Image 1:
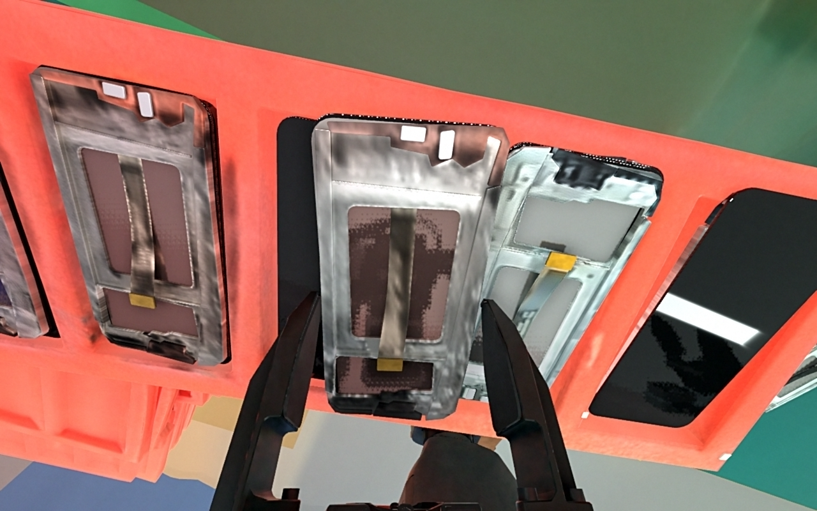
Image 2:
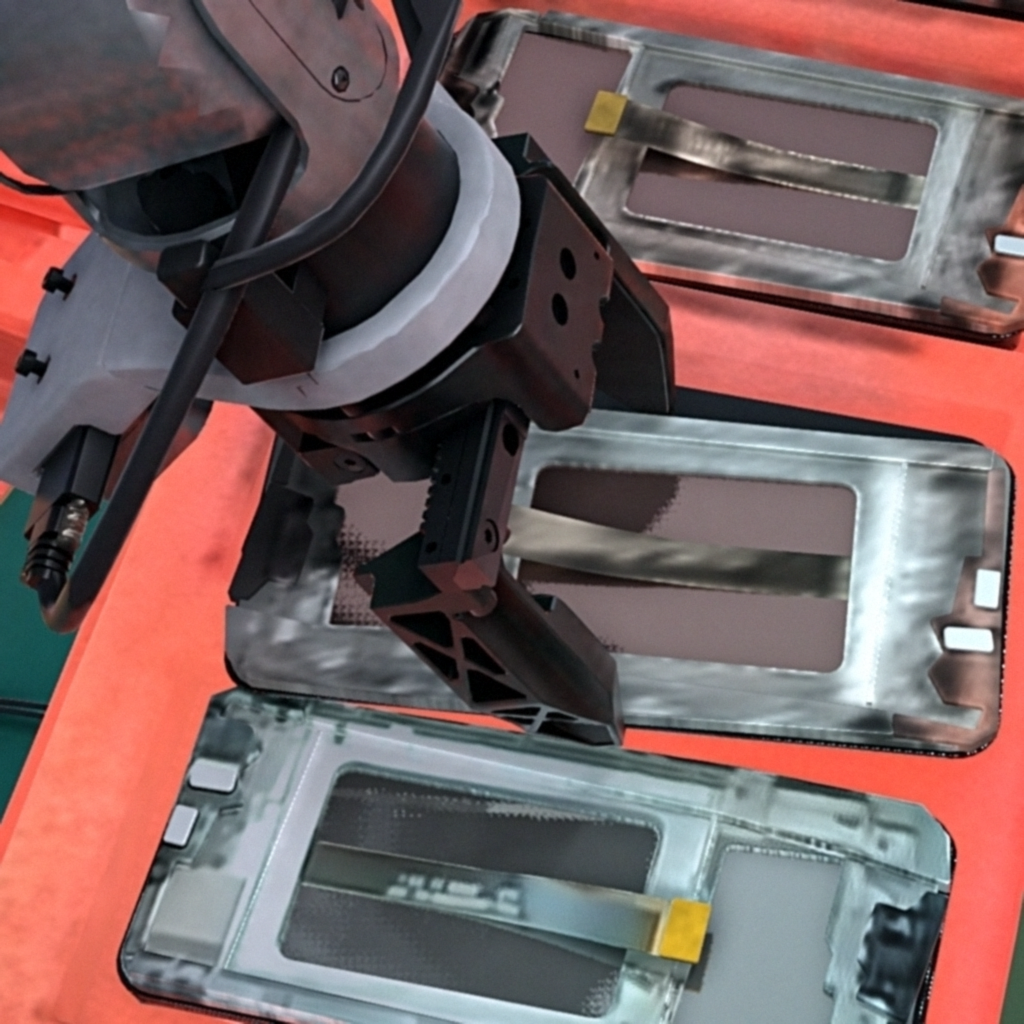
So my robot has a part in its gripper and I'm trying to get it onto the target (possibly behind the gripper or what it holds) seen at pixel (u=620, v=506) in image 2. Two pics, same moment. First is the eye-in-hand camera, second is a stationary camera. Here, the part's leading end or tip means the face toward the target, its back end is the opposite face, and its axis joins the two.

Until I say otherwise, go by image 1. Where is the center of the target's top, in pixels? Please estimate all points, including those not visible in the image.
[342, 280]
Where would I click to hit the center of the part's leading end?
[400, 301]
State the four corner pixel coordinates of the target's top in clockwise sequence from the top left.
[275, 111], [440, 144], [387, 391], [277, 372]
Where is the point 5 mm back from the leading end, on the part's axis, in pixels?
[400, 307]
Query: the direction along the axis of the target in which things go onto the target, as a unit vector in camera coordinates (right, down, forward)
[0.04, -0.42, 0.90]
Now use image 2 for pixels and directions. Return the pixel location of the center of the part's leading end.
[622, 571]
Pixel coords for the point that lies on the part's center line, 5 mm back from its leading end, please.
[620, 558]
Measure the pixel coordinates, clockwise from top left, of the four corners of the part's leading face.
[286, 394], [1020, 453], [996, 768], [215, 690]
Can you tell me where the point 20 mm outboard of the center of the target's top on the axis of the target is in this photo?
[617, 451]
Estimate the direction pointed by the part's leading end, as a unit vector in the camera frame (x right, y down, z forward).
[0.09, 0.53, 0.84]
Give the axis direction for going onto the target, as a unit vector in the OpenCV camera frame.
[0.06, 0.59, 0.80]
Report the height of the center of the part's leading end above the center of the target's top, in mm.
23.5
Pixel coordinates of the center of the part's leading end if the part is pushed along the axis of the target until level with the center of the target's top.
[625, 634]
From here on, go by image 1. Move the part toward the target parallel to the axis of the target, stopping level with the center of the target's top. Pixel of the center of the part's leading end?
[403, 276]
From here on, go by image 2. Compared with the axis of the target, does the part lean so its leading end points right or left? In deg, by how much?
2° right
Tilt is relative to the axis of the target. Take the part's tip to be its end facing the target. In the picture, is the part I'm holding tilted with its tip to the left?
No
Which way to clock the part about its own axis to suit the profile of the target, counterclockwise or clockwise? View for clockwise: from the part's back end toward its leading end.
Clockwise
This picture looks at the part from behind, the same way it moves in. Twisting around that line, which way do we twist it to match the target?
Clockwise.
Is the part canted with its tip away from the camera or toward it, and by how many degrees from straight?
Tip away from the camera, 4°
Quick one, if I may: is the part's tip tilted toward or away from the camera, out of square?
Away
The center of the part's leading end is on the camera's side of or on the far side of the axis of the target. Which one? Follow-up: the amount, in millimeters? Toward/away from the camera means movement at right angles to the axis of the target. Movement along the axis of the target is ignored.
33.8 mm to the camera's side
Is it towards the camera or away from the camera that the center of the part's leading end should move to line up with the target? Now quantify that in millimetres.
33.8 mm away
